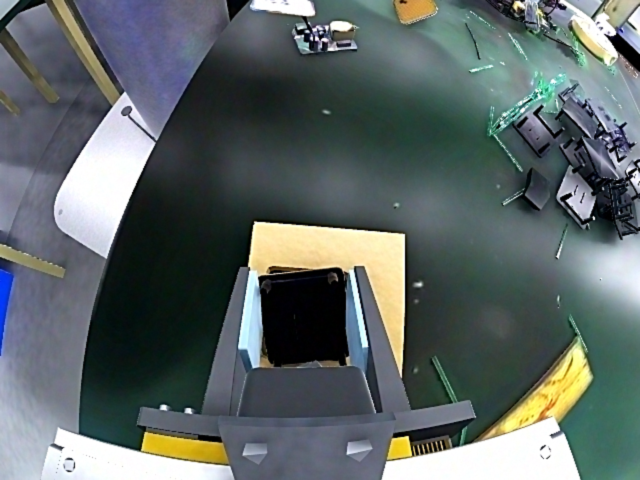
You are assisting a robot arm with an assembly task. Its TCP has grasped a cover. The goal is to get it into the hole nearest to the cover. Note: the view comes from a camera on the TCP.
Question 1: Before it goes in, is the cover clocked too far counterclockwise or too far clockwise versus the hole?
counterclockwise
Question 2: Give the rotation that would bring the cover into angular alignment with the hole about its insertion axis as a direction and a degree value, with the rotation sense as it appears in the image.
clockwise 11 deg
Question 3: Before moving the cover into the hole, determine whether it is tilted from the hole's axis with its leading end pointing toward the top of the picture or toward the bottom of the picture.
Up
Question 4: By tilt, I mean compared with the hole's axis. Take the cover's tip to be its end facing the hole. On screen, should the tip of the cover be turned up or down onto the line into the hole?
down
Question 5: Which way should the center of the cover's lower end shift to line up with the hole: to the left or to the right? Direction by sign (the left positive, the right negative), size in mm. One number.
-0.4
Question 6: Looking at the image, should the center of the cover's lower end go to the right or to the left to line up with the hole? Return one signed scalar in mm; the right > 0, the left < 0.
0.4
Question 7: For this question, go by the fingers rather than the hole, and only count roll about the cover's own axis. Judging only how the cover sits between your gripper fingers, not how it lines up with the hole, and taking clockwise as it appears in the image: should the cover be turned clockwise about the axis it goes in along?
Yes
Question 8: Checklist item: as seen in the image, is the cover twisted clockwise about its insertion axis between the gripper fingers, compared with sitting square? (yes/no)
No
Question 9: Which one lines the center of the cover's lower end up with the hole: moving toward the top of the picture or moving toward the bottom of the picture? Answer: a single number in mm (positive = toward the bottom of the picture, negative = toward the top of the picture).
-1.8
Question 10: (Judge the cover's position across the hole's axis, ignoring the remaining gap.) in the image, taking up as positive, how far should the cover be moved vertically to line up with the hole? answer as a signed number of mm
+1.8 mm
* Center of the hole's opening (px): [305, 314]
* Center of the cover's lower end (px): [304, 317]
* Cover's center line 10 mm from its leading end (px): [304, 324]
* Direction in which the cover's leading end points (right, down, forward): [-0.04, -0.07, 1.00]
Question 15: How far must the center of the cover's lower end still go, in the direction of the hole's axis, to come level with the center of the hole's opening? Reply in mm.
Hard to tell from nearly end-on: about 0 to 15 mm. A look from the side would help.
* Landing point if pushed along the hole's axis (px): [304, 318]
